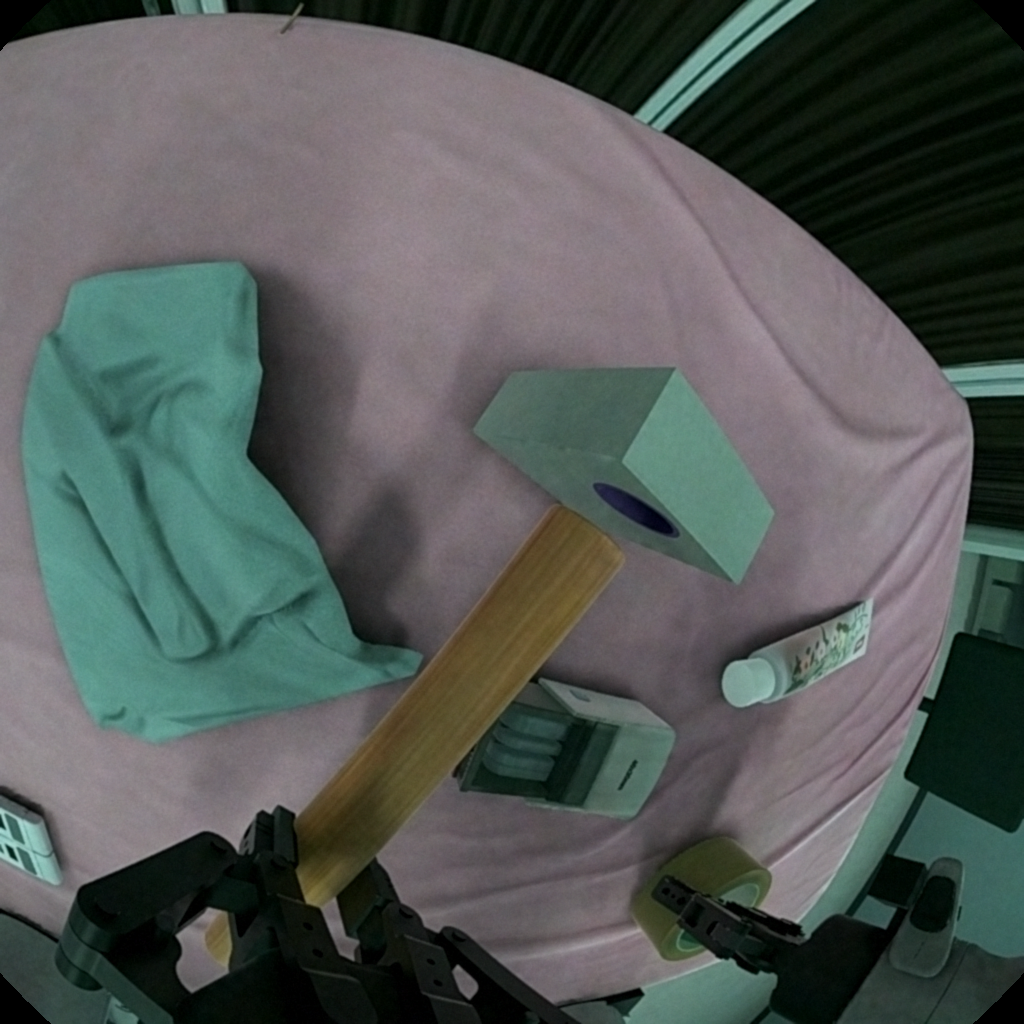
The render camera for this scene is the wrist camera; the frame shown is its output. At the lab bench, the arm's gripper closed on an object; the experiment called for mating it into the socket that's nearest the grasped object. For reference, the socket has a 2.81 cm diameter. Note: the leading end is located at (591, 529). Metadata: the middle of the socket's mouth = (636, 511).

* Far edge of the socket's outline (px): (630, 518)
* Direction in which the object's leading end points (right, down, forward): [0.62, -0.78, 0.07]
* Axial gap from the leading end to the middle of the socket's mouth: 14.7 mm
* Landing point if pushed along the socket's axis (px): (616, 488)
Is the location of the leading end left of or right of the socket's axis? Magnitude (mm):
8.9 mm left
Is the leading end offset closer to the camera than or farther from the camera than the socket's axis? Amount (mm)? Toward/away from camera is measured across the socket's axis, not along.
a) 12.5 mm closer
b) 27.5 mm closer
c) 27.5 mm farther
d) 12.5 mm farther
a
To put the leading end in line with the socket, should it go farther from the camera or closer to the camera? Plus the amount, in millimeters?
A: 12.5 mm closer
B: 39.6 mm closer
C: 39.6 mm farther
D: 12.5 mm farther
D
